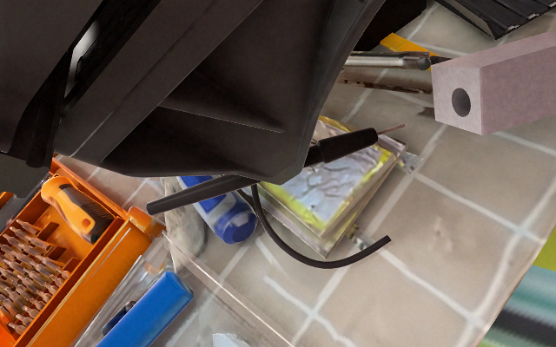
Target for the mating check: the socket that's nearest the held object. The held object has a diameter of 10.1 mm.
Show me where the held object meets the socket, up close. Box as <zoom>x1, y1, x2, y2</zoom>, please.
<zoom>316, 0, 556, 240</zoom>
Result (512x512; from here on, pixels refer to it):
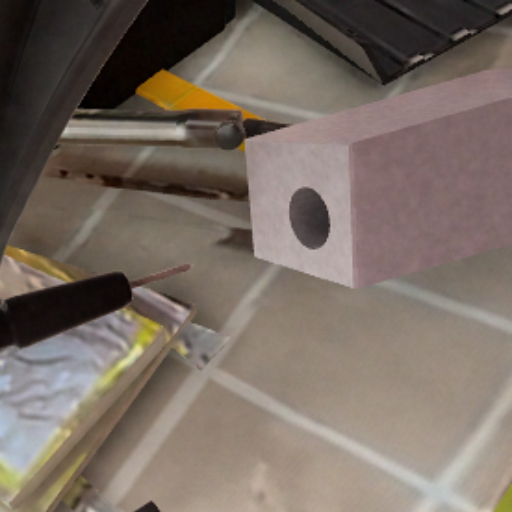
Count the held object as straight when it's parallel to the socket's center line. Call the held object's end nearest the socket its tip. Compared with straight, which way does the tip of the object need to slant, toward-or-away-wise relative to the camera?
Away from the camera
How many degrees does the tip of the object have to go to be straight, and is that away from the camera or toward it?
4°, away from the camera
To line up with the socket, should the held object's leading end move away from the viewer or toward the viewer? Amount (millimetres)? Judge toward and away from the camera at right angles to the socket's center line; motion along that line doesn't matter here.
9 mm toward
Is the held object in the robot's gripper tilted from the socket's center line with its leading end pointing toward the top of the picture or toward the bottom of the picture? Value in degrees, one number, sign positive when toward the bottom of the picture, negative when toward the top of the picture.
-2
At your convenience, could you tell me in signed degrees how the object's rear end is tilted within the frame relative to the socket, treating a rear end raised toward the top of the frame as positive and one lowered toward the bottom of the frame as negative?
-2°
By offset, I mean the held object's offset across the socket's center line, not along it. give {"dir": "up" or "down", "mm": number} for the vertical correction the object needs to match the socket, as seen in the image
{"dir": "up", "mm": 2}
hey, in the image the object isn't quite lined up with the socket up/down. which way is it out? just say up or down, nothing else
down
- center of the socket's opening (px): (308, 218)
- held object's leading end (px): (193, 264)
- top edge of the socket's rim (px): (300, 187)
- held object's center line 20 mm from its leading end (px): (92, 298)
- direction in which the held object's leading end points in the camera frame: [0.95, -0.31, -0.05]
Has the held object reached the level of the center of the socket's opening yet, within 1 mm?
no
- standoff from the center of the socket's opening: 18 mm
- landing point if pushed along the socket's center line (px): (284, 238)
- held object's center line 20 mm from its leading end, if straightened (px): (92, 293)
